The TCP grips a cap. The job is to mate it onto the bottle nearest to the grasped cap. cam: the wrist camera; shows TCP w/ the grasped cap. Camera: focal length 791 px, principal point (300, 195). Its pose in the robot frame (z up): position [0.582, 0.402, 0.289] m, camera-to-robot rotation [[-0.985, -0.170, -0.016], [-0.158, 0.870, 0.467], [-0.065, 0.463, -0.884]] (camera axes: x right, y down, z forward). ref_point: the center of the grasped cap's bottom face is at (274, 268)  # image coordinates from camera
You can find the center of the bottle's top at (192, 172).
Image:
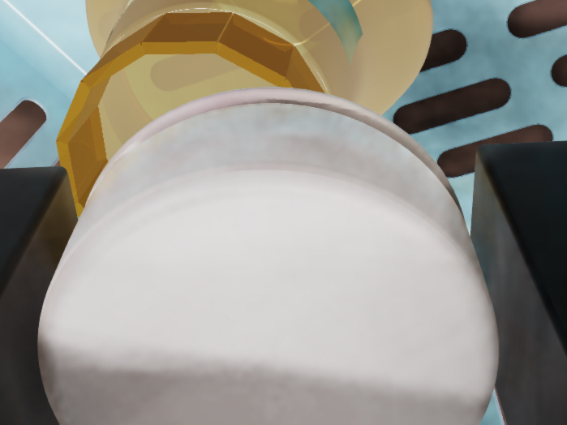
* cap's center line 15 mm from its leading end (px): (269, 365)
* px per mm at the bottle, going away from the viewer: 7.4
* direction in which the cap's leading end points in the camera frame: [0.00, -0.46, 0.89]
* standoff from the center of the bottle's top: 17.2 mm
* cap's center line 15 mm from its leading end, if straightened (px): (257, 365)
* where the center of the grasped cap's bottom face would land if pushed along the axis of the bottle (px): (287, 190)

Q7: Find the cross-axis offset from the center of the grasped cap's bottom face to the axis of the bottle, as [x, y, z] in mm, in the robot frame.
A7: [11.6, -0.2, 0.0]

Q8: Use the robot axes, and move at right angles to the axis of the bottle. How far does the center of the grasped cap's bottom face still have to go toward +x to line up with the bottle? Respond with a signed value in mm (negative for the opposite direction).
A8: 11.6

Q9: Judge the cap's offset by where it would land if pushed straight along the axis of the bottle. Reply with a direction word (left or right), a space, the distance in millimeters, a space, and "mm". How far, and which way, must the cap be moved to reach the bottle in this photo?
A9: left 11.6 mm

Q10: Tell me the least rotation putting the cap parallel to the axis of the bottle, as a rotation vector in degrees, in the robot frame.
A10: [-1, 4, 0]

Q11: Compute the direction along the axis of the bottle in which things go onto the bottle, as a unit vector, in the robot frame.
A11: [0.00, 0.00, -1.00]

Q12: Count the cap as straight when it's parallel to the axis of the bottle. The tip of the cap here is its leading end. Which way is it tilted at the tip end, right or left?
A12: left

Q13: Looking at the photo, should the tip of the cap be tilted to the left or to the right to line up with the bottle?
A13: To the right.
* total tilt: 4°
